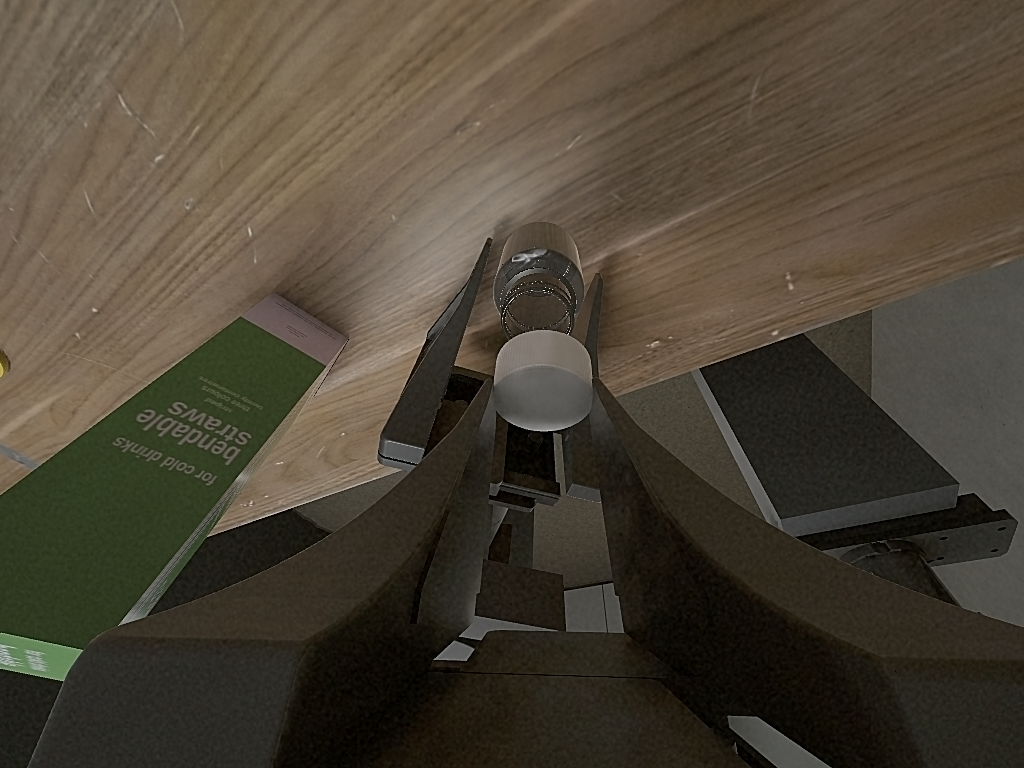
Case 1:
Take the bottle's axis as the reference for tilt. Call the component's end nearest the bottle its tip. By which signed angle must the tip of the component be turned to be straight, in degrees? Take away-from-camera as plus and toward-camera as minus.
+9°
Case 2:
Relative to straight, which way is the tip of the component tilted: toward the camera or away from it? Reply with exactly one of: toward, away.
toward
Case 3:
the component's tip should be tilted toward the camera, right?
no
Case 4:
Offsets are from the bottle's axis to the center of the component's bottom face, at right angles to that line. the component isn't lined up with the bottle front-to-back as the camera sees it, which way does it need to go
forward, toward the camera
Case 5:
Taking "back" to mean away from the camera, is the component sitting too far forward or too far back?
too far back
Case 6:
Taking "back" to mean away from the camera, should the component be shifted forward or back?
forward
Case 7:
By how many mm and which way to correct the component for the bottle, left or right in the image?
3 mm left
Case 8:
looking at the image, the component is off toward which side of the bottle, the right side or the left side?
the right side
